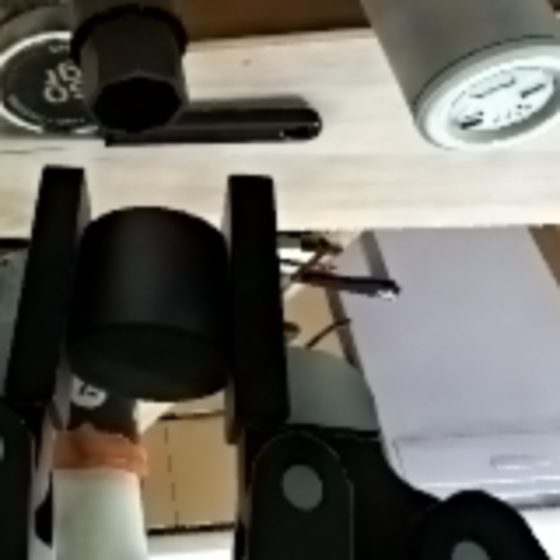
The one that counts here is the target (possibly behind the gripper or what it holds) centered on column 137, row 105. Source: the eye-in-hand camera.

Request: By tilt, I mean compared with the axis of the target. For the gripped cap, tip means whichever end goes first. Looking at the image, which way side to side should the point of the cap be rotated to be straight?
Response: Left
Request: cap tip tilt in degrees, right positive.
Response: 9
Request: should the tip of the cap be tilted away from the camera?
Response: no
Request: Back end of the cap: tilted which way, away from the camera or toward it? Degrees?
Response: Toward the camera, 5°
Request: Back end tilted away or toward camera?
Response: toward
